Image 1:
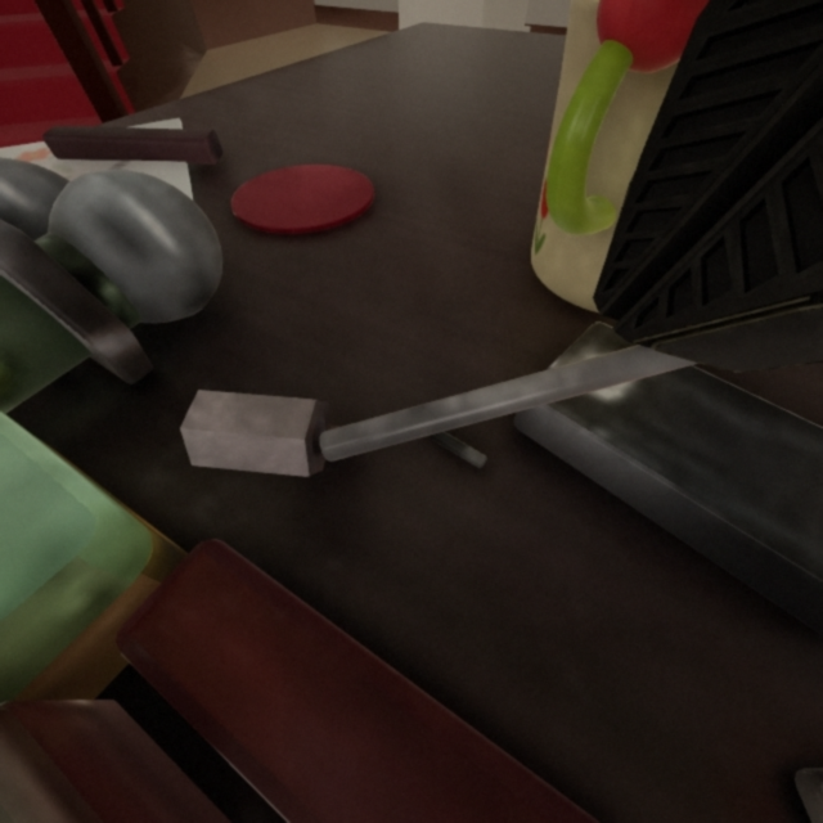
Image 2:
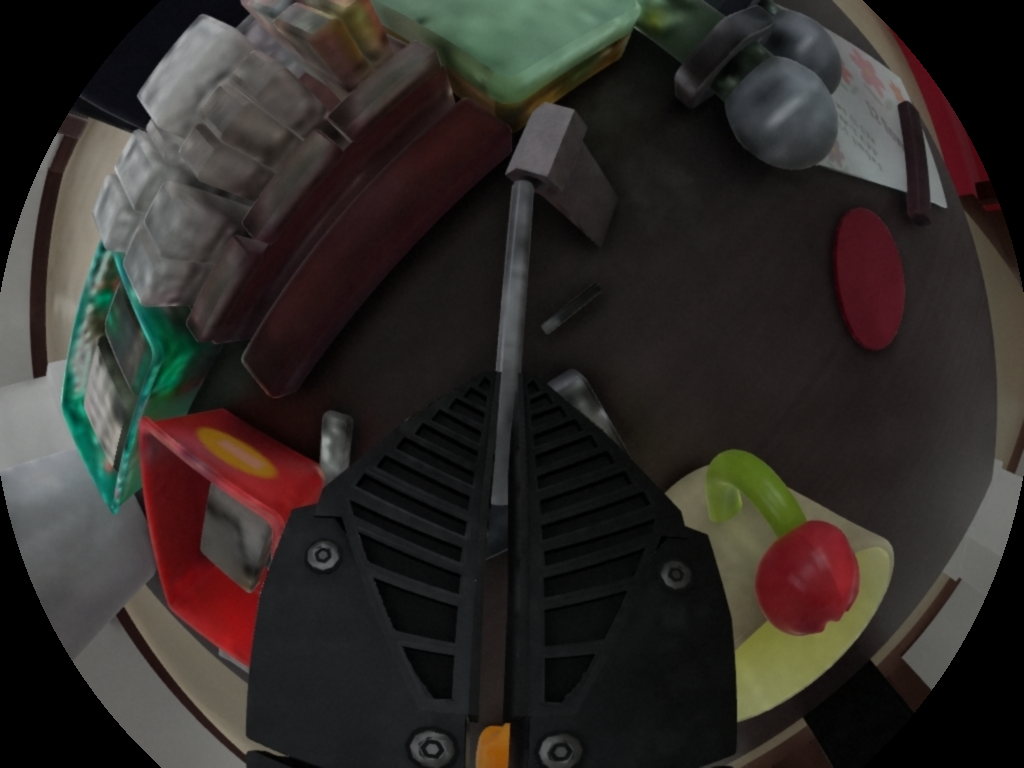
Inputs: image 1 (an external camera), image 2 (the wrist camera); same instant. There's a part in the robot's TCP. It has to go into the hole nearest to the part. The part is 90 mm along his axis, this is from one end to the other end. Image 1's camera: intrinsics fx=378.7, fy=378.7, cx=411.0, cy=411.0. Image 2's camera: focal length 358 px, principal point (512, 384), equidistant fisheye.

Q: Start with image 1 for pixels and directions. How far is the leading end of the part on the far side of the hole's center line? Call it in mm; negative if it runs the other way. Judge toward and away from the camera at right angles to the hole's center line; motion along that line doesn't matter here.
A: -2
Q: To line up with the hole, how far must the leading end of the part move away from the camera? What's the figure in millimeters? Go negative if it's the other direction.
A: 2
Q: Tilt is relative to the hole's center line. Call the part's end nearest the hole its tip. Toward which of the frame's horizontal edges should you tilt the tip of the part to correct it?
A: Toward the top edge
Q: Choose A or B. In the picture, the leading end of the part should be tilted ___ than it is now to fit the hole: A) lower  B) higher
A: B
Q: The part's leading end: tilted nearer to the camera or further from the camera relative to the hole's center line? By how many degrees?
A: 3 degrees further
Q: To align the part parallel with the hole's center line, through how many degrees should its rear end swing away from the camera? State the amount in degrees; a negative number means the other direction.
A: 3
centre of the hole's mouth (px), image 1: (319, 437)
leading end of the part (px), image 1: (324, 447)
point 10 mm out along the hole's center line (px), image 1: (365, 441)
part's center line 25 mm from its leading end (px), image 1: (439, 416)
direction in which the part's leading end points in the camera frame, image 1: [-0.96, 0.26, 0.09]
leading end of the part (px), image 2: (523, 184)
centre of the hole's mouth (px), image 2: (533, 183)
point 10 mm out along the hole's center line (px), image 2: (521, 211)
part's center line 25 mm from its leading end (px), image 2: (517, 259)
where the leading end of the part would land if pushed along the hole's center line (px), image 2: (525, 180)
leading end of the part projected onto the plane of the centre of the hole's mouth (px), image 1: (316, 446)
